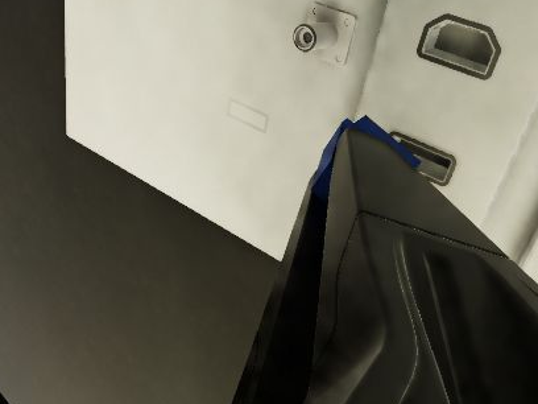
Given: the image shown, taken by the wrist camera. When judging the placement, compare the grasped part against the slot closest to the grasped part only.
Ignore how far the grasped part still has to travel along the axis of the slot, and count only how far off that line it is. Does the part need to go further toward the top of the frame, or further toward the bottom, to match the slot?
Further toward the bottom

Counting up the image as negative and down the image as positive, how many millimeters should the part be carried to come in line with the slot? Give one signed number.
+12.5 mm

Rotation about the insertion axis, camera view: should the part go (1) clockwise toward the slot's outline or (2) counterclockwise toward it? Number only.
2
